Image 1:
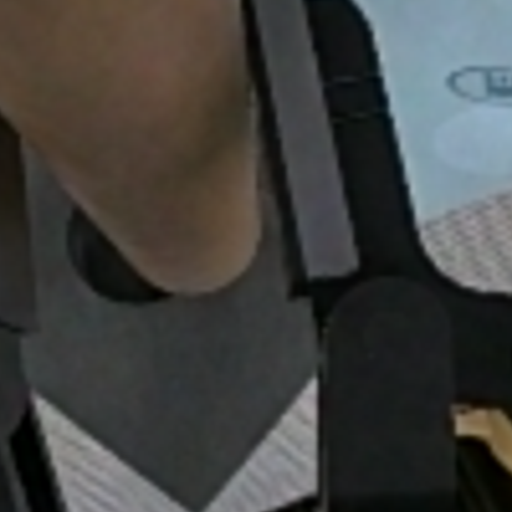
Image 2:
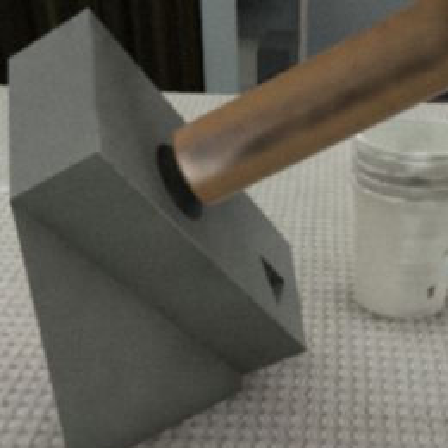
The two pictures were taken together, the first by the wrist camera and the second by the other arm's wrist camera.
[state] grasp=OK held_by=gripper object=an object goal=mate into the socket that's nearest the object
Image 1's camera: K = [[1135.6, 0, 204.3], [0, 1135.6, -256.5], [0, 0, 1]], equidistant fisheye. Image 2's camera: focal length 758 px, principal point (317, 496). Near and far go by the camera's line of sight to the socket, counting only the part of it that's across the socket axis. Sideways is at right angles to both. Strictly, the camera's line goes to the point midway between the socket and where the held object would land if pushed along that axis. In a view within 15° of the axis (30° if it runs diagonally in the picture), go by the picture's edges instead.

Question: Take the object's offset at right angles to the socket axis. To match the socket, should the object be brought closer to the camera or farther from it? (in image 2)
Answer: Farther

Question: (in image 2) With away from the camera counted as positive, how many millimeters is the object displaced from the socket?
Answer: -13 mm

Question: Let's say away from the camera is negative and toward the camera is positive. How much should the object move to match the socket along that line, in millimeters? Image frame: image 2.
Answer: -13 mm

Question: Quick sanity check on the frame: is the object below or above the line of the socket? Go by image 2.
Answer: Above

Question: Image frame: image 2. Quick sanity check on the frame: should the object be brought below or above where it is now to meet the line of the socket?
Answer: Below
